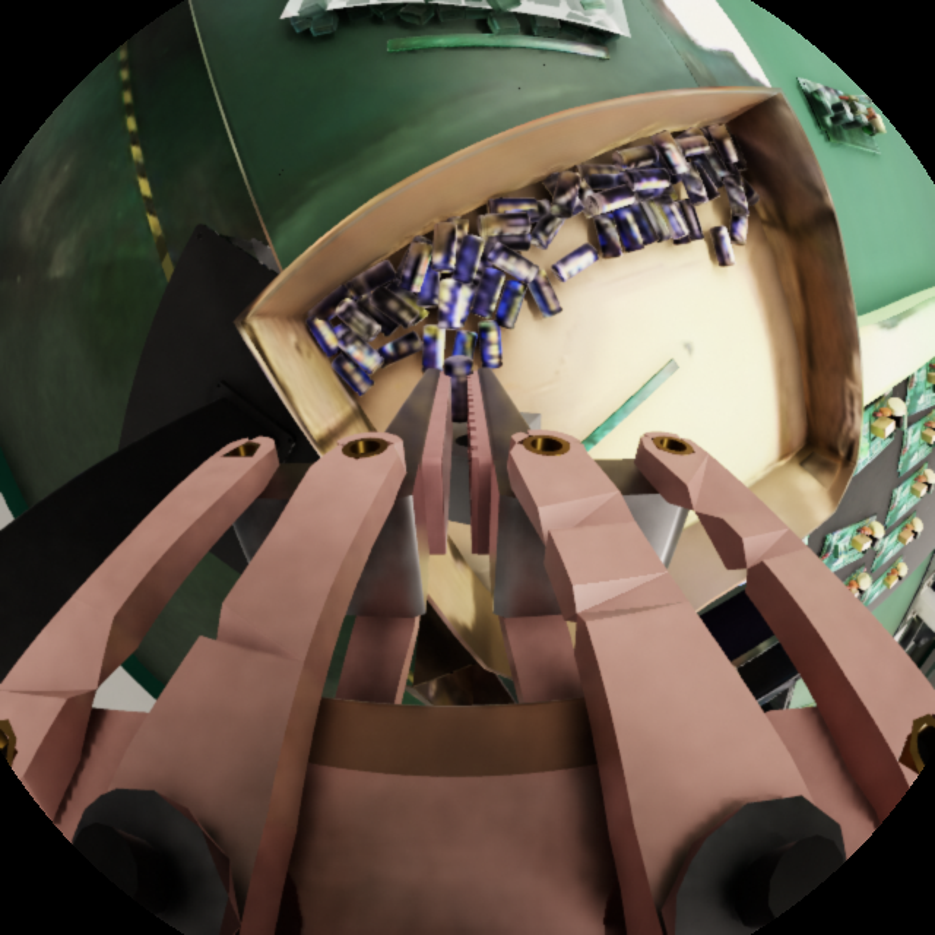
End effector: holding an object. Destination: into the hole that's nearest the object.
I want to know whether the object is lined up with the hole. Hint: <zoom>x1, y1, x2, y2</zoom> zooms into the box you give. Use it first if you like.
<zoom>400, 310, 550, 460</zoom>
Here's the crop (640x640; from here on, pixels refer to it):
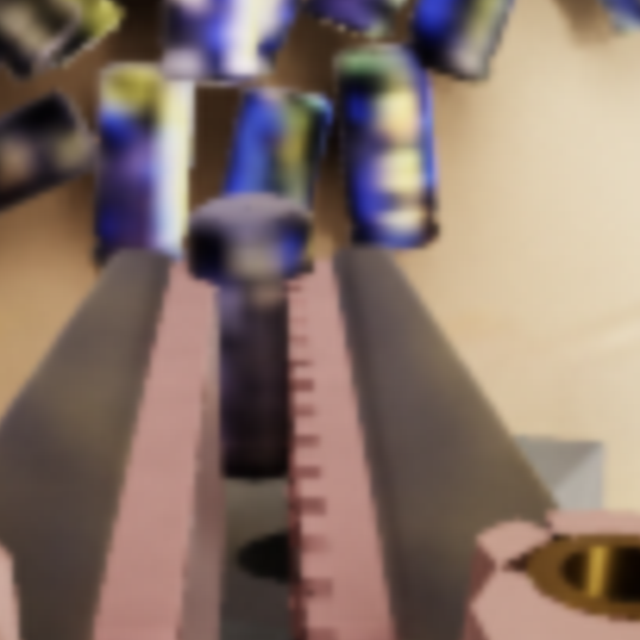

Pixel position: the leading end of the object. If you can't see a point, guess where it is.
(257, 460)

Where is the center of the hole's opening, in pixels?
(320, 553)

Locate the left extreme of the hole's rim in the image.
(233, 558)

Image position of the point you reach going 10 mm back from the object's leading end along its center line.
(252, 327)

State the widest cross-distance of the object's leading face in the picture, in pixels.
119

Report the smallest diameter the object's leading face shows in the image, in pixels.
53

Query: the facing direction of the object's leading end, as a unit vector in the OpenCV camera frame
[0.02, 0.83, 0.56]

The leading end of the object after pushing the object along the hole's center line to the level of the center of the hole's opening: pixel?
(263, 556)

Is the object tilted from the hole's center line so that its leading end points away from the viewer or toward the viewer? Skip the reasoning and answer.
Away

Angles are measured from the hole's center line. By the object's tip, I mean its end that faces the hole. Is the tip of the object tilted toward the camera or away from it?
away

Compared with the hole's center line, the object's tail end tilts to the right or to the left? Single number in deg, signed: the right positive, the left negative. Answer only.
2
